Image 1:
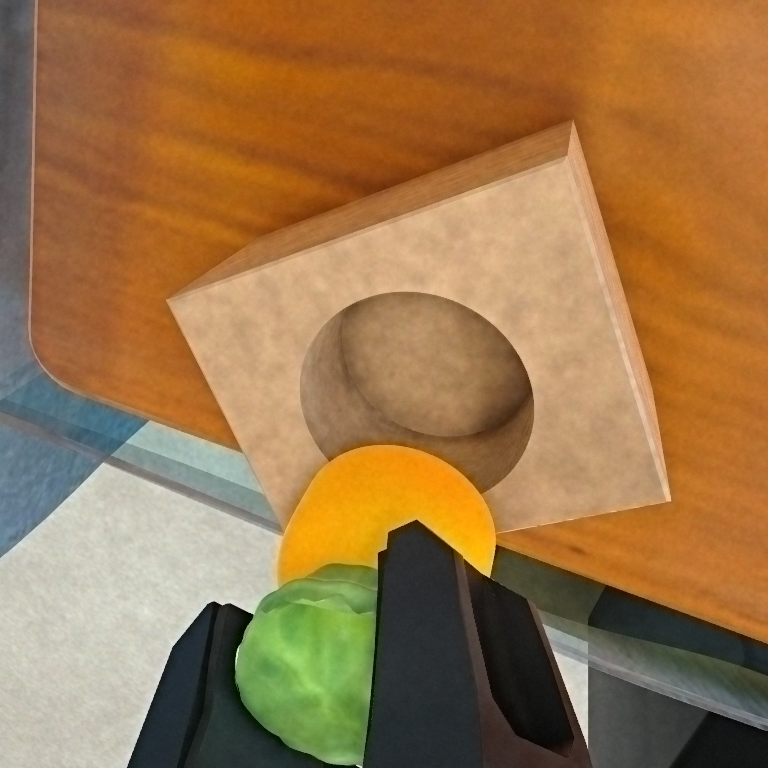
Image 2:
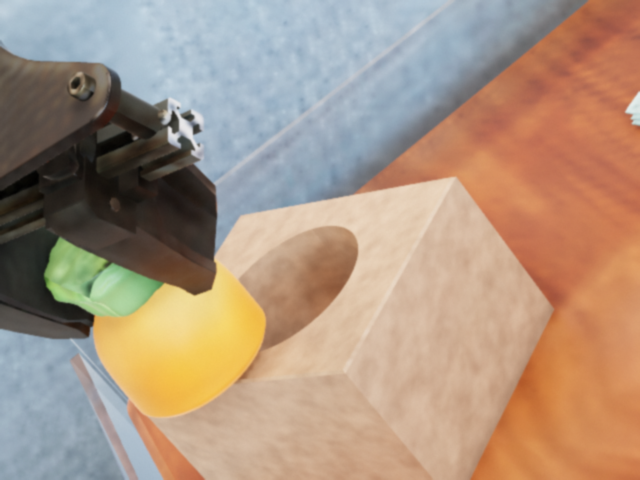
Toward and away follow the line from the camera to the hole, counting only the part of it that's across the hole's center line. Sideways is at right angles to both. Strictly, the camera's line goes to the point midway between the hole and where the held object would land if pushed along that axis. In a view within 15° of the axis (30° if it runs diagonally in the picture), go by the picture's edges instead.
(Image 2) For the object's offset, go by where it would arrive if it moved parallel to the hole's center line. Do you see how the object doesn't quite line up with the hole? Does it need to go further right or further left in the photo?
It needs to go further right.
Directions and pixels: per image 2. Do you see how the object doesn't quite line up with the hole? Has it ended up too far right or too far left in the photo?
It's ended up too far left.
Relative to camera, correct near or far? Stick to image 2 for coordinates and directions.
Far
